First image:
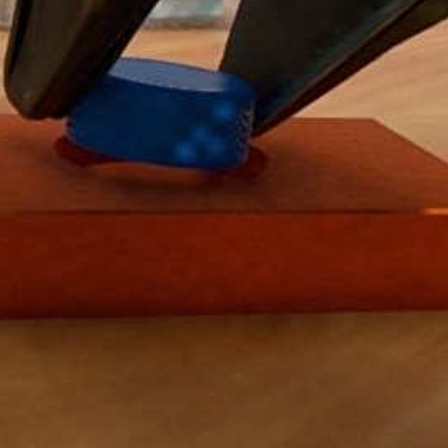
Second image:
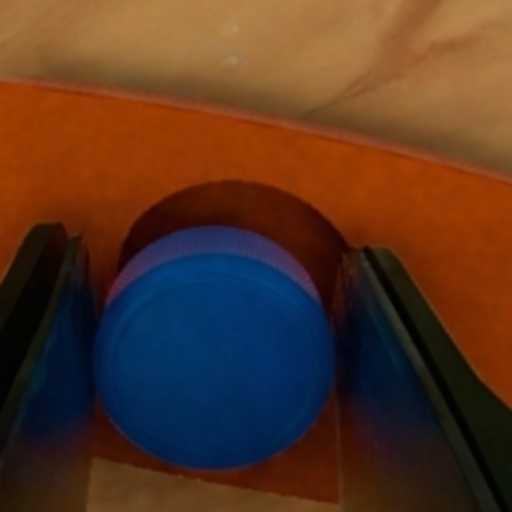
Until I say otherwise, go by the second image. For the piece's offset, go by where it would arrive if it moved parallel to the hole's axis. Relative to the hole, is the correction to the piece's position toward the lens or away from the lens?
Toward the lens

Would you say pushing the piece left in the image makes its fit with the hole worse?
Yes

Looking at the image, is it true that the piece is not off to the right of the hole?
Yes

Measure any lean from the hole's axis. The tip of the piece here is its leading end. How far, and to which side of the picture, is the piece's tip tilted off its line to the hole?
5° to the left
